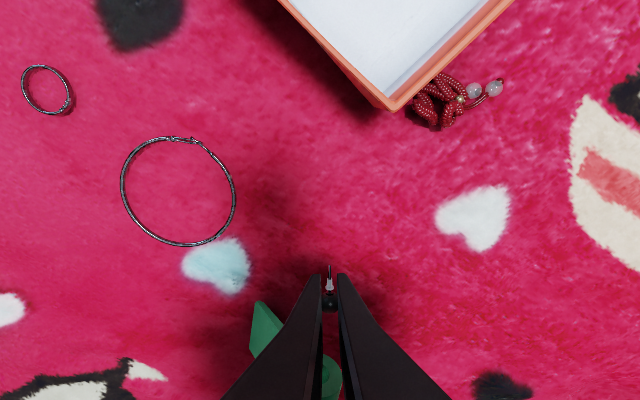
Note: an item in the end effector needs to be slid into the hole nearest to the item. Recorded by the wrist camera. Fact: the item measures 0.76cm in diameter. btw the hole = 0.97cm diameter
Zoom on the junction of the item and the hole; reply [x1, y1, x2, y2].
[220, 220, 400, 400]
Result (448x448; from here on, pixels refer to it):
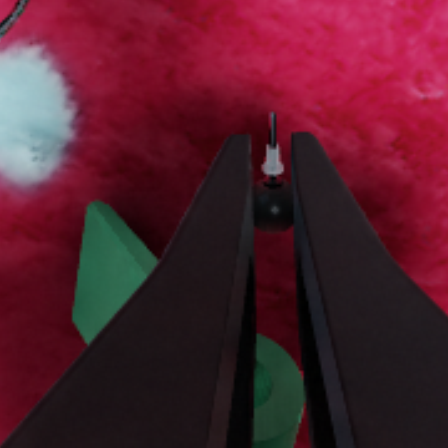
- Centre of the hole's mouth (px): (241, 380)
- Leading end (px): (273, 228)
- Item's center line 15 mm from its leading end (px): (272, 133)
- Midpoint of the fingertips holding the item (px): (271, 166)
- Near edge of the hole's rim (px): (235, 407)
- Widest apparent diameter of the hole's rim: 64 px
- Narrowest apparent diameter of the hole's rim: 53 px
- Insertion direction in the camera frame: [-0.18, 0.93, 0.31]
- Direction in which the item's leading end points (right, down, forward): [0.01, 0.97, 0.25]
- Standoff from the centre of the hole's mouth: 28 mm
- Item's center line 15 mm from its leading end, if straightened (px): (293, 138)
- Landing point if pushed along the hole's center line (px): (238, 378)
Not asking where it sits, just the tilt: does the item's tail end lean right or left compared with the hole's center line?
Left
